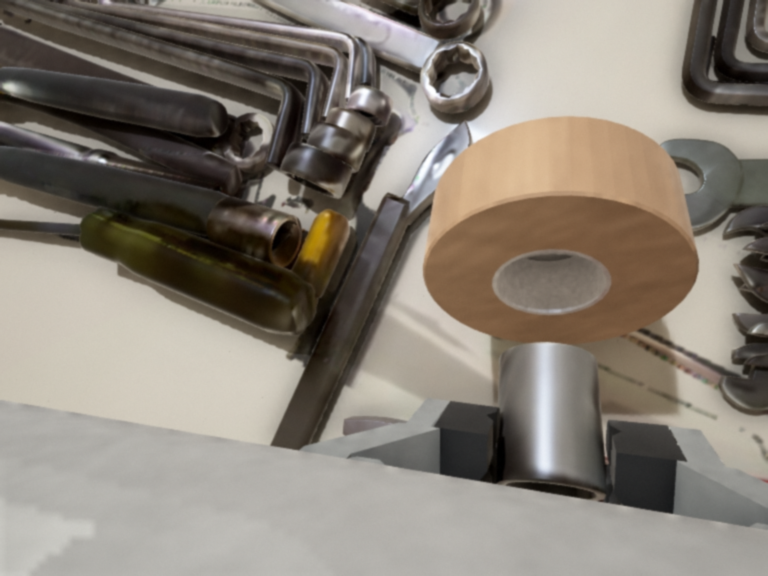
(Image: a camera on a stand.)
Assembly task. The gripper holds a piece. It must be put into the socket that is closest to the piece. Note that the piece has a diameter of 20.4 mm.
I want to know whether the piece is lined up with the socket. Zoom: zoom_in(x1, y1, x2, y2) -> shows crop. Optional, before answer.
zoom_in(280, 150, 700, 570)
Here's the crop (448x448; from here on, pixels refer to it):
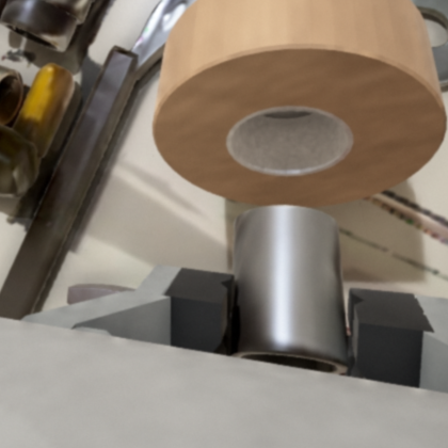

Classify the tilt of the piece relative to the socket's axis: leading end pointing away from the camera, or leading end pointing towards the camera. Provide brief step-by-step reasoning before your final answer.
If it were straight, the piece would be seen about 63° from end-on
It's seen about 69° from end-on
Its tail end leans 69 - 63 = 6° away from the camera, so its leading end points towards the camera
So: towards

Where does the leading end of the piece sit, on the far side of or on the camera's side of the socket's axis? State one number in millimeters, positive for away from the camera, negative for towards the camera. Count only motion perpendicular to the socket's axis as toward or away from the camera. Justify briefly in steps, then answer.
Leading end at (284, 224), socket at (287, 144)
Gap along the axis ≈ 17.0 mm
Pushed straight in, it lands at (283, 154)
Its miss has a component of 10.0 px away from the camera
Scale that way ≈ 2.6 px/mm
Offset = 10.0 / 2.6 = 3.8 mm
So: 3.8

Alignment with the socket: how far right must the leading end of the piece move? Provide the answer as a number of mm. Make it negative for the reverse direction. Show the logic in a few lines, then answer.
Leading end at (284, 224), socket at (287, 144)
Gap along the axis ≈ 17.0 mm
Pushed straight in, it lands at (283, 154)
Its miss has a component of 3.7 px left
Scale that way ≈ 4.87 px/mm
Offset = 3.7 / 4.87 = 0.8 mm
So: 0.8

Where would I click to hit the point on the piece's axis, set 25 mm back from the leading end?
(287, 355)

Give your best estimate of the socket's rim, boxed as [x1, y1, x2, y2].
[231, 109, 347, 173]

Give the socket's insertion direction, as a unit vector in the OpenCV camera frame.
[0.17, -0.82, 0.54]

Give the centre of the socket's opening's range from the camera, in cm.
11.8 cm
